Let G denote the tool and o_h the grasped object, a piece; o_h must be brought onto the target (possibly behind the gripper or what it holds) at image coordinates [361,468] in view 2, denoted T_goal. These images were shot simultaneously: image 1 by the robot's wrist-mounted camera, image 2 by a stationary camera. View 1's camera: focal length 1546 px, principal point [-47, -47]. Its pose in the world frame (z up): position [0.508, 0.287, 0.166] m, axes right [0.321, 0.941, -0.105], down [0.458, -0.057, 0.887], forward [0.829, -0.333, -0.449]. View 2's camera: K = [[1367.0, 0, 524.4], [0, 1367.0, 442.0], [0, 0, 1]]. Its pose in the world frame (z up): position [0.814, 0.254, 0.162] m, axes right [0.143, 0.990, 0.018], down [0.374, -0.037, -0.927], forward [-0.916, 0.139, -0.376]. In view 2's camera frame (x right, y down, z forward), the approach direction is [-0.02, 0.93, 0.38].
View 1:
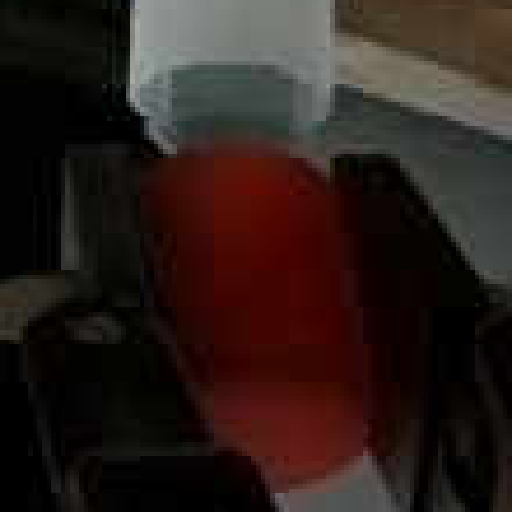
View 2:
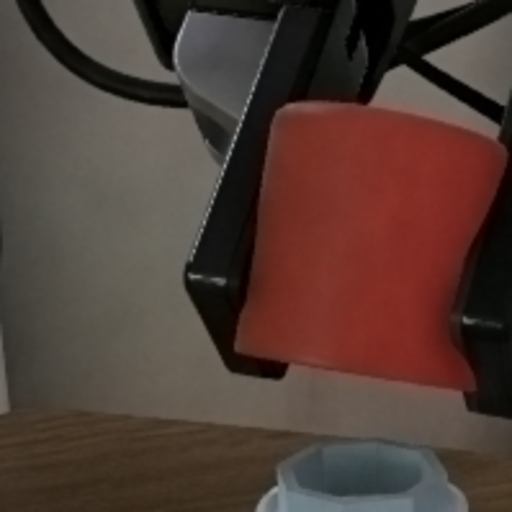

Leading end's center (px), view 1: [220, 219]
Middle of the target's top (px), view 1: [228, 139]
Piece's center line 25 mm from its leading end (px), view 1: [249, 424]
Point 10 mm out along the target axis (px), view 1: [226, 223]
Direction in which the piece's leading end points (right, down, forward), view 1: [0.01, -0.68, 0.73]
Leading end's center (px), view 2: [356, 372]
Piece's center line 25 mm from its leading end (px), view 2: [393, 143]
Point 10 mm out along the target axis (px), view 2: [359, 383]
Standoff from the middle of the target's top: 10.4 mm
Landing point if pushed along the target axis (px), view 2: [359, 460]
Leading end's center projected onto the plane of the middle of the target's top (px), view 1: [223, 131]
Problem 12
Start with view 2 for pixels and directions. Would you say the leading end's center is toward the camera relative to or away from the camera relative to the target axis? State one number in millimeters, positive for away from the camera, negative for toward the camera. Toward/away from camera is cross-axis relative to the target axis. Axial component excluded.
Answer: 2.4
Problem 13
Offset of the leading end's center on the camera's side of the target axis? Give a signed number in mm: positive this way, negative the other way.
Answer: -2.4
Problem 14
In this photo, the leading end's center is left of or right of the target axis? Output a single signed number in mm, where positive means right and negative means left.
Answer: -0.2
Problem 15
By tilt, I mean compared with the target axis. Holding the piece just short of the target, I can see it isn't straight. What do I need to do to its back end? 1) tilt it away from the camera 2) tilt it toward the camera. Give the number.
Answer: 2
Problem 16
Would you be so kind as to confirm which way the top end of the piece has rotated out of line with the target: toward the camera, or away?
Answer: Away
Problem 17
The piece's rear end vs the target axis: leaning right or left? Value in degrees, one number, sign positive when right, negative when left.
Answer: 11
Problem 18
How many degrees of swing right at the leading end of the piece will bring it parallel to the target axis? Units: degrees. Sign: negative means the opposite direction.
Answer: 11
